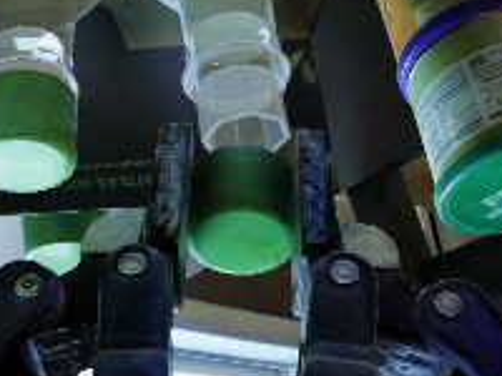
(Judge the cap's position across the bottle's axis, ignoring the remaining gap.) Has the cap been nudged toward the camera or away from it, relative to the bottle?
Away from it
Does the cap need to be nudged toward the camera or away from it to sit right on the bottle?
Toward it
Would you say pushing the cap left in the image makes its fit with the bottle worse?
Yes
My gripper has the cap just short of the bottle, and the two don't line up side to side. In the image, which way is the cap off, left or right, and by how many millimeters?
Left, 2.5 mm
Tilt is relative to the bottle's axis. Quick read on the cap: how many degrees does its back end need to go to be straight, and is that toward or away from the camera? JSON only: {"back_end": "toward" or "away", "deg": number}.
{"back_end": "away", "deg": 15}
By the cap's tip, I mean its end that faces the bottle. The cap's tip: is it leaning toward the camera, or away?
away
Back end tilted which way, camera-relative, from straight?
Toward the camera.
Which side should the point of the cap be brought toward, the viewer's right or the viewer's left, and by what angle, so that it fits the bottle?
The viewer's left, 8°
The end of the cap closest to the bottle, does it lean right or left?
It leans right.
